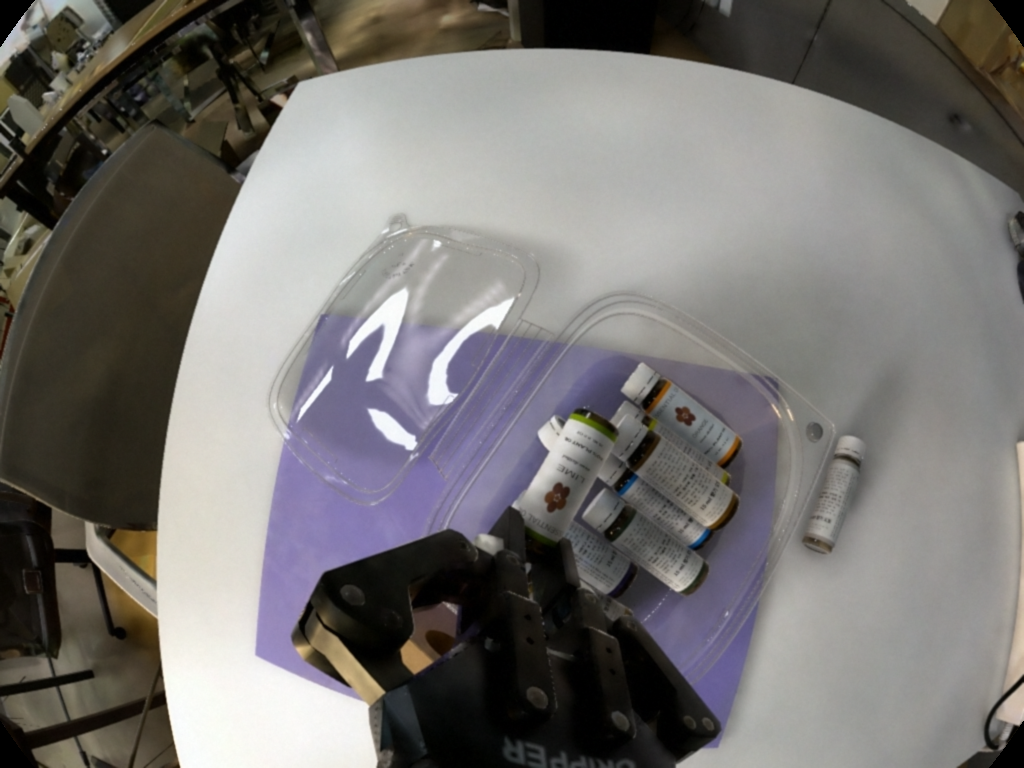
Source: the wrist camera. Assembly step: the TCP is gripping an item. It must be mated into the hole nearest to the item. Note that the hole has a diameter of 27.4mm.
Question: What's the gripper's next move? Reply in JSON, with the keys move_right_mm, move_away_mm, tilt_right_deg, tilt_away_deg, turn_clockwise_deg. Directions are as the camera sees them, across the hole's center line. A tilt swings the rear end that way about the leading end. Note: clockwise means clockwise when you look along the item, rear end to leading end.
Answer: {"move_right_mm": -1.5, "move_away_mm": -2.6, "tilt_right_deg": 2, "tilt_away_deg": 1, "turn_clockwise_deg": 0}

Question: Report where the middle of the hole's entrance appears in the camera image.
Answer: x=451, y=648

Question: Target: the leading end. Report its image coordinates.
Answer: x=519, y=555

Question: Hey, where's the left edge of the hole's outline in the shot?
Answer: x=426, y=631

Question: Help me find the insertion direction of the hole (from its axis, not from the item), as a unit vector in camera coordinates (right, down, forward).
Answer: [-0.53, 0.82, -0.20]

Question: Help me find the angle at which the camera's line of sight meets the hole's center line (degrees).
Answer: 66.7°

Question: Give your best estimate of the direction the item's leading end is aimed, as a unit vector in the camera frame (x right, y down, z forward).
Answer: [-0.51, 0.84, -0.18]

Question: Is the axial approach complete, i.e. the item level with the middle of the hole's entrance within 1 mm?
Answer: no

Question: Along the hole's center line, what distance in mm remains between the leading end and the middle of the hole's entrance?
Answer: 54.3 mm

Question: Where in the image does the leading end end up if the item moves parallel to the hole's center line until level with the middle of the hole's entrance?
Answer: x=455, y=648
